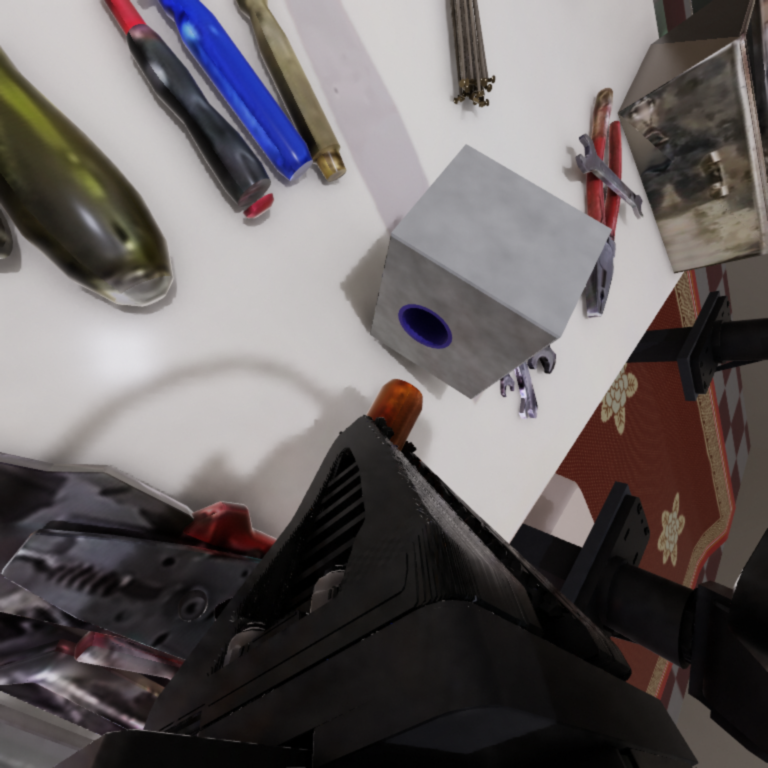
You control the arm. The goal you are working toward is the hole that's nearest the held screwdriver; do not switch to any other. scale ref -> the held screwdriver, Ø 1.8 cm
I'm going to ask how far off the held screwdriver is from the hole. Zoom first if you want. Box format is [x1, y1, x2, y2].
[330, 270, 540, 480]
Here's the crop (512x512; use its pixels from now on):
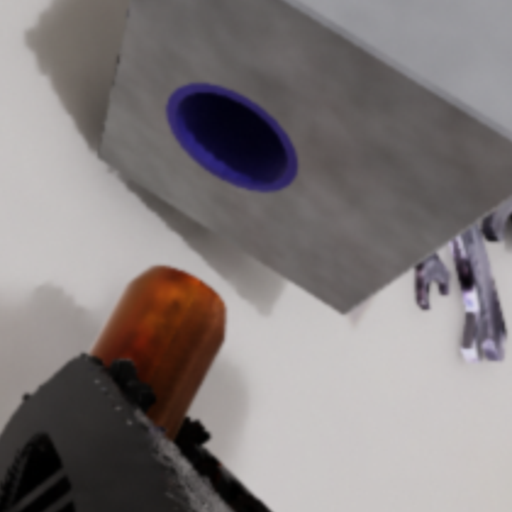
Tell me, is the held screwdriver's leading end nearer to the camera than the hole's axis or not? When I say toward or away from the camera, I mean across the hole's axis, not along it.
yes
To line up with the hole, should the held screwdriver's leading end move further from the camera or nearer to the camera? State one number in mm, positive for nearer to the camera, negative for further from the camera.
-9
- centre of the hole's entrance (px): [230, 140]
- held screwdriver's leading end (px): [184, 292]
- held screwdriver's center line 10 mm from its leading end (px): [156, 346]
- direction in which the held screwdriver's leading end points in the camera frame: [0.45, -0.81, 0.38]
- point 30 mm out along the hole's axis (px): [143, 269]
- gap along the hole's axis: 33 mm
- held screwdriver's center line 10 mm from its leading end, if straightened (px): [151, 344]
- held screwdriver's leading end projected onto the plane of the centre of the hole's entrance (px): [282, 142]
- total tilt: 5°
